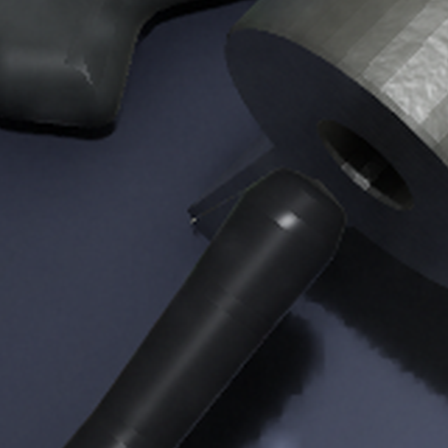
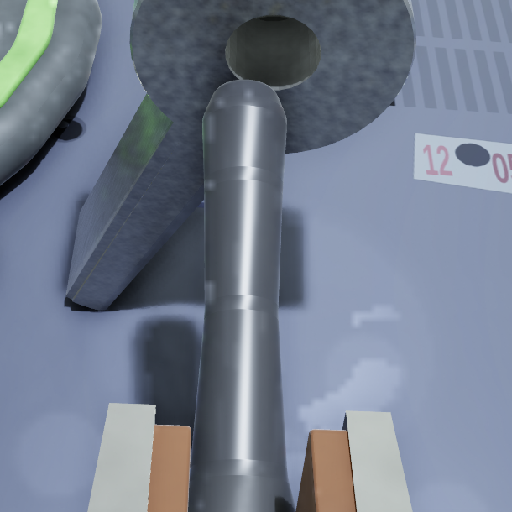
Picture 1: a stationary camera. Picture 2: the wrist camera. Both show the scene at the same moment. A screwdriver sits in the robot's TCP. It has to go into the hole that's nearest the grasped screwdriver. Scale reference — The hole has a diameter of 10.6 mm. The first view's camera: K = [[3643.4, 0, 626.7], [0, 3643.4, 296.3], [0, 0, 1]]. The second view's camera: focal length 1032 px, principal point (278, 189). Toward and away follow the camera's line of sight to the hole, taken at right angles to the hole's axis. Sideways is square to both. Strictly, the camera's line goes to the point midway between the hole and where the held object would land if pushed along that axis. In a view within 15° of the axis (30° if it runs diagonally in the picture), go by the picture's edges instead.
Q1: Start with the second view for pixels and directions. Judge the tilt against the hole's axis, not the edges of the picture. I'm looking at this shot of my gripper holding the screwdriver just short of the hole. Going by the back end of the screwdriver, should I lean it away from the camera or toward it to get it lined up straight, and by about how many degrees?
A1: Toward the camera, 17.3°

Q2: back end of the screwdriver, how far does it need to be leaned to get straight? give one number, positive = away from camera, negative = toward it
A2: -17.3°

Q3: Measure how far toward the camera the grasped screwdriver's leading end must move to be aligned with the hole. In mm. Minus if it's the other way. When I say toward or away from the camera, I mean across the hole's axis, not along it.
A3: 2.9

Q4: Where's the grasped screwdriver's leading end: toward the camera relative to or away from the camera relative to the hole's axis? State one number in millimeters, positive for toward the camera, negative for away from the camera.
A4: -2.9
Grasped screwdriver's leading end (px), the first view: (321, 181)
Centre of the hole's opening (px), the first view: (365, 165)
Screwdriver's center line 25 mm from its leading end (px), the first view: (142, 418)
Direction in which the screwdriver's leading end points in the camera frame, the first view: [0.60, -0.80, 0.04]
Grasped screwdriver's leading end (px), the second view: (245, 88)
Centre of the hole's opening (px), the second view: (273, 54)
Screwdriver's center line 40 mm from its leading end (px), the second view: (238, 448)
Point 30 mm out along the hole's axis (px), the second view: (275, 261)
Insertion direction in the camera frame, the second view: [-0.01, -0.72, 0.69]
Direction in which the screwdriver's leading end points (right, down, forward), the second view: [0.00, -0.90, 0.44]
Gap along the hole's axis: 2.5 mm
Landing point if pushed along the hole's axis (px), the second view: (245, 73)
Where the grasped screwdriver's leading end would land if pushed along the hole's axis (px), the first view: (340, 161)

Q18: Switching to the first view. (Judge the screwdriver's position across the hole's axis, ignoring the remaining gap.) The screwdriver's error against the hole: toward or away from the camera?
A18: Away
